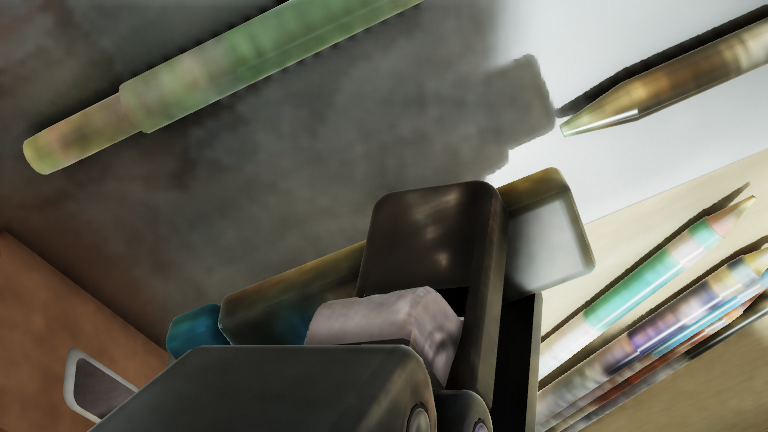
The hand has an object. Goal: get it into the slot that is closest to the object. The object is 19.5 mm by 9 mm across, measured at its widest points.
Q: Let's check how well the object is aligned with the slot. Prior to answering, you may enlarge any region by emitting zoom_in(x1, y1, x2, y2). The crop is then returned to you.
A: zoom_in(0, 72, 360, 432)
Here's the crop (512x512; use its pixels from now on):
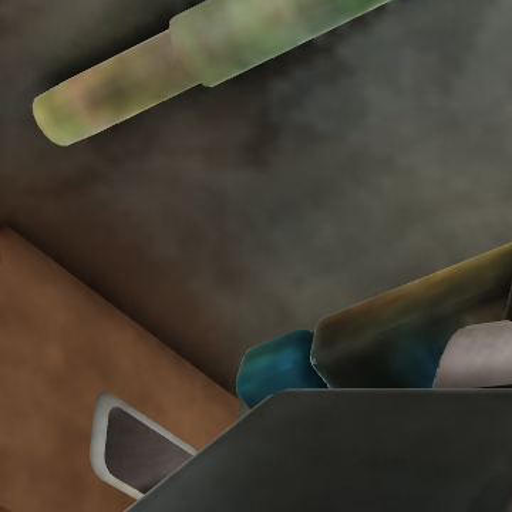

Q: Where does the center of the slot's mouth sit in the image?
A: [159, 467]

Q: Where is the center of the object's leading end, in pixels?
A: [272, 417]

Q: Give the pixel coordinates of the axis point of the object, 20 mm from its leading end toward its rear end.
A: [407, 366]

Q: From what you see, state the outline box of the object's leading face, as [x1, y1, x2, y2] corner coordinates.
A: [225, 346, 313, 487]

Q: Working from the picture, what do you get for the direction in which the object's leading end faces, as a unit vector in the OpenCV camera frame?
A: [-0.91, 0.37, 0.17]

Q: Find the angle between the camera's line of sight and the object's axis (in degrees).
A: 62 deg

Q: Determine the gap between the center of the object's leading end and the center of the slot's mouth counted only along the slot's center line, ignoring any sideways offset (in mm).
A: 17.8 mm

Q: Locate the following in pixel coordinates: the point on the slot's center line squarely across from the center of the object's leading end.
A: [273, 419]

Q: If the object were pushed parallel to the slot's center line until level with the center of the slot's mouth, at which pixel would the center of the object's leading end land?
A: [158, 466]

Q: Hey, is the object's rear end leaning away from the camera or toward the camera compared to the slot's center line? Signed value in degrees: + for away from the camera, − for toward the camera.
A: -1

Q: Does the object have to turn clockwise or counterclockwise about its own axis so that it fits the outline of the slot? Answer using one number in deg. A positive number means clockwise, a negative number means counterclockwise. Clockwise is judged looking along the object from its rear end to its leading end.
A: -16

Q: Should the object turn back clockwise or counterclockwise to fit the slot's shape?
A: counterclockwise

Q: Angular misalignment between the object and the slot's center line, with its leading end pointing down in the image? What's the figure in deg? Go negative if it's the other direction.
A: -2

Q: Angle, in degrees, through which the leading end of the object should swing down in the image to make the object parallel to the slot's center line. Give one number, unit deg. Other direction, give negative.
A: 2
